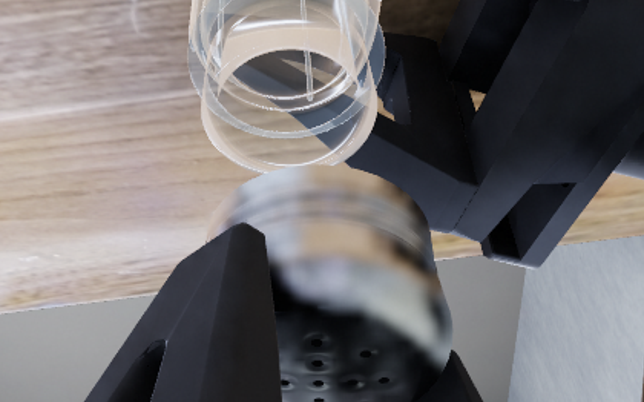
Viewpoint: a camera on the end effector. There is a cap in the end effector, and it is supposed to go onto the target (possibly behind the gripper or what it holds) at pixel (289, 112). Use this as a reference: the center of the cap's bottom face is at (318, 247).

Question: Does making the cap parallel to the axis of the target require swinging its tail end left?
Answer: No
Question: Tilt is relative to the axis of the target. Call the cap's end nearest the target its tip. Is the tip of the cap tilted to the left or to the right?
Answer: The tip is tilted to the right.
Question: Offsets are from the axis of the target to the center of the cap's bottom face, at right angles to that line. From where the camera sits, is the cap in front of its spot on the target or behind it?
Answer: behind
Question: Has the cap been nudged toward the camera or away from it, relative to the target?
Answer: Away from it
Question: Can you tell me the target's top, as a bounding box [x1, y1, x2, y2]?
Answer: [201, 36, 377, 176]
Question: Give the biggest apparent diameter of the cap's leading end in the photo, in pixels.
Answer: 224
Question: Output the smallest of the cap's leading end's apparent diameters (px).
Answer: 151
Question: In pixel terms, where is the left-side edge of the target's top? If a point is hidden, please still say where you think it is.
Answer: (200, 119)
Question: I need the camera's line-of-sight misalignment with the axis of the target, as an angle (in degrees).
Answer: 37
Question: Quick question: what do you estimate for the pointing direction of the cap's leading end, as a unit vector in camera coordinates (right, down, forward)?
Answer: [0.02, -0.60, 0.80]
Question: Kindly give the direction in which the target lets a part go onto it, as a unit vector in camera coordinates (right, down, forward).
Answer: [-0.05, -0.60, 0.79]
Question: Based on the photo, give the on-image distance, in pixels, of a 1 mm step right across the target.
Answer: 5.9
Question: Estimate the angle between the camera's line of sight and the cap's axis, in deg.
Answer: 49
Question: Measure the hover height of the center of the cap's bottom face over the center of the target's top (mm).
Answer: 22.3
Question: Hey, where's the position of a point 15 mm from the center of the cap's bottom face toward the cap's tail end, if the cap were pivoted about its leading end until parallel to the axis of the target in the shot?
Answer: (326, 337)
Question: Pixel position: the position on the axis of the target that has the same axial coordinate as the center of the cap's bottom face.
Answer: (294, 208)
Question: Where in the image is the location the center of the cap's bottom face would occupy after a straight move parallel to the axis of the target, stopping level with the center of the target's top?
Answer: (309, 149)
